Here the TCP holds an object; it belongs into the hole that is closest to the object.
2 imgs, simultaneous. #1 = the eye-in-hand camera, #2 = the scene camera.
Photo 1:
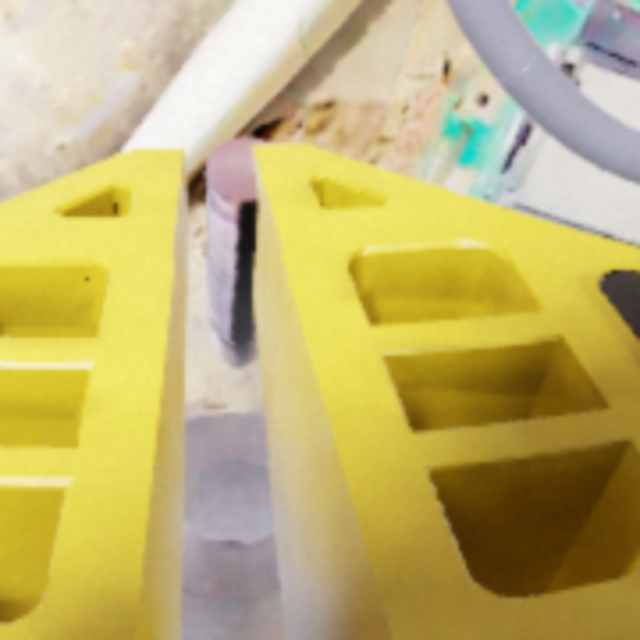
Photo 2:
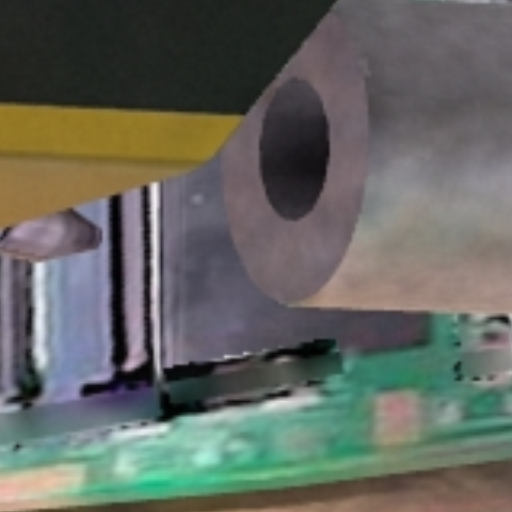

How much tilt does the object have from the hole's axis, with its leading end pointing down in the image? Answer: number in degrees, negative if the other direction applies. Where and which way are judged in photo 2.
7

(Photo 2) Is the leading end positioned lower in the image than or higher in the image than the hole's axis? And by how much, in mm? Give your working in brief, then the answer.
Leading end at [95, 237], hole at [294, 149]
Gap along the axis ≈ 15.4 mm
Pushed straight in, it lands at [261, 244]
Its miss has a component of 96.8 px down in the image
Scale that way ≈ 12.2 px/mm
Offset = 96.8 / 12.2 = 7.9 mm
Final answer: 7.9 mm lower

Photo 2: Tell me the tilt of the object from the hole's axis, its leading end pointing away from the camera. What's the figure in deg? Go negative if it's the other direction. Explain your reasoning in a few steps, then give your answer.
If it were straight, the object would be seen about 63° from end-on
It's seen about 56° from end-on
Its tail end leans 63 - 56 = 7° towards the camera, so its leading end points away from the camera
Final answer: 7

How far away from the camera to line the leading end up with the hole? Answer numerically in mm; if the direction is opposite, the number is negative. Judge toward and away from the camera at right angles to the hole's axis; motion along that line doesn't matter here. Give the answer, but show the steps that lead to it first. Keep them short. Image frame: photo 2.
Photo 2: leading end at [95, 237], hole at [294, 149]
Photo 1: leading end at [238, 361], hole at [234, 501]
Let g be the gap along the axis, d the offset away from photo 2's camera, and s the offset downward in photo 2
s ≈ 7.9 mm
In photo 2 it looks 15.8 mm out along the axis: 0.88 g + 0.48 d = 15.8
In photo 1 it looks -1.0 mm across the axis (right is positive): 0.79 d - 0.61 s = -1.0
Solving: g = 15.3 mm, d = 4.8 mm
Final answer: -4.8
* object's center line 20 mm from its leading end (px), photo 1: [242, 270]
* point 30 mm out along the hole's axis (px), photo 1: [249, 351]
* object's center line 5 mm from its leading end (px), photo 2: [45, 228]
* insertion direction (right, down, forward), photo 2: [0.90, 0.05, 0.43]
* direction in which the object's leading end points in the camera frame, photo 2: [0.83, 0.17, 0.53]
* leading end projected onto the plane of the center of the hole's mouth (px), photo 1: [232, 434]

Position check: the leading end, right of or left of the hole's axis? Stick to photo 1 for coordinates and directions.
left
